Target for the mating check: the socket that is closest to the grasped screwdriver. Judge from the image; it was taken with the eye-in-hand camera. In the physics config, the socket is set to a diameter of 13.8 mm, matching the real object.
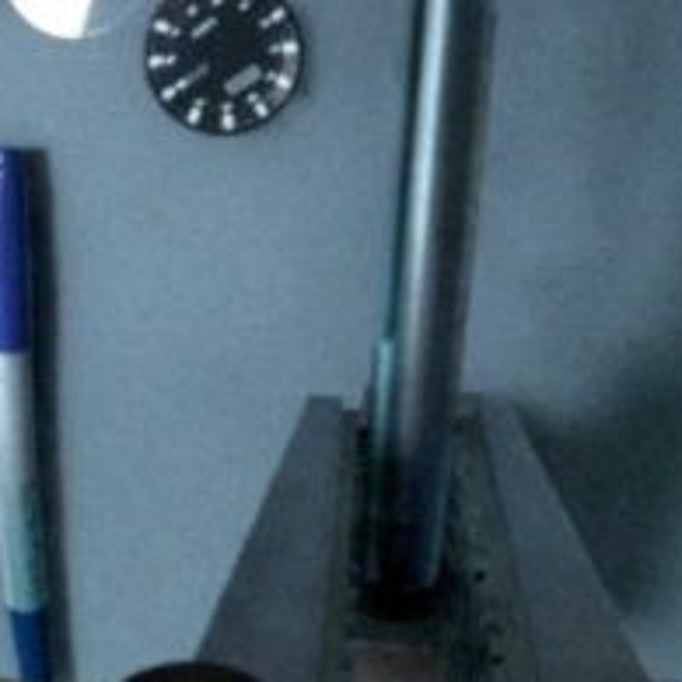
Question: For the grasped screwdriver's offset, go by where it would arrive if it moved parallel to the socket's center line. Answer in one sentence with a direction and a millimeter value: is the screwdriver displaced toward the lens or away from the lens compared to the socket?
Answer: It is displaced 2 mm away from the lens.
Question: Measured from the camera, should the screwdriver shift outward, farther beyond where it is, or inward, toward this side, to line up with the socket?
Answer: Inward
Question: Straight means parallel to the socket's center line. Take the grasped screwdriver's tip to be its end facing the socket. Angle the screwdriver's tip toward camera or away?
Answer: toward
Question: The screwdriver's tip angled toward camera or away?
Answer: away
